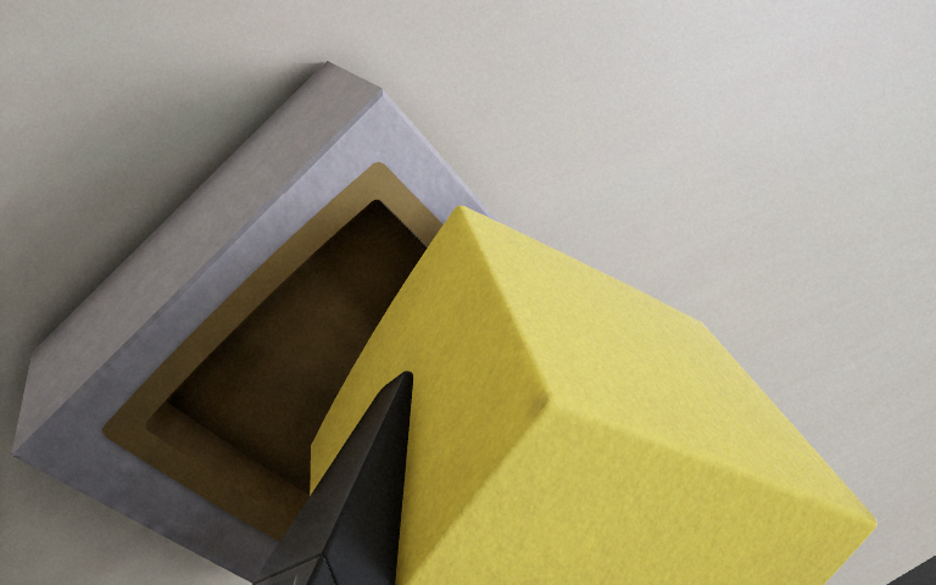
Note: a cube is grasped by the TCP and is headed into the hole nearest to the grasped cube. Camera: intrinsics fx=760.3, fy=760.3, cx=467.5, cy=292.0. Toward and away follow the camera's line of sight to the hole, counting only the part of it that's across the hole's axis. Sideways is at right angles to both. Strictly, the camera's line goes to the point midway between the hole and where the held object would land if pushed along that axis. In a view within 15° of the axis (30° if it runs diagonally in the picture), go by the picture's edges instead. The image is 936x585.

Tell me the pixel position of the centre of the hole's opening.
(368, 397)
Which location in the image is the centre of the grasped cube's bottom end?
(507, 383)
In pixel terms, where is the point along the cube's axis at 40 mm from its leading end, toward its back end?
(562, 528)
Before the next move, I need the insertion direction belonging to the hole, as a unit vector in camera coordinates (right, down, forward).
[-0.39, -0.37, 0.84]
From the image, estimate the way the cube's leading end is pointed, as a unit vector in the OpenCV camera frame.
[-0.18, -0.48, 0.86]
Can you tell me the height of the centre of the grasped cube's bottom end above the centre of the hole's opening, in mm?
11.2 mm
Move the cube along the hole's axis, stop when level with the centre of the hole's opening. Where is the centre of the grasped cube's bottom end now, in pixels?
(484, 359)
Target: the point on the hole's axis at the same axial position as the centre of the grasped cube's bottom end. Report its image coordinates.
(384, 425)
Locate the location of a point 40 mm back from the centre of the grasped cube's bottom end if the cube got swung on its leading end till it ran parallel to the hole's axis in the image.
(614, 500)
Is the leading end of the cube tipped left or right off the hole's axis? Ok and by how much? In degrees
Right, 14°
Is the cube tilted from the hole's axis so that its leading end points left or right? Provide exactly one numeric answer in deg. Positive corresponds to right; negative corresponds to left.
14
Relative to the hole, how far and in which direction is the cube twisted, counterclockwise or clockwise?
It's twisted 21° counterclockwise.
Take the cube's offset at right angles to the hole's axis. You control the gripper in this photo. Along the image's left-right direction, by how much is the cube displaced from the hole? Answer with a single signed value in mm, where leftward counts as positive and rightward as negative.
-24.8 mm
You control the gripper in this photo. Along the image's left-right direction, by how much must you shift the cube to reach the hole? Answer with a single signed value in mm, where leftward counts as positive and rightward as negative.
+24.8 mm
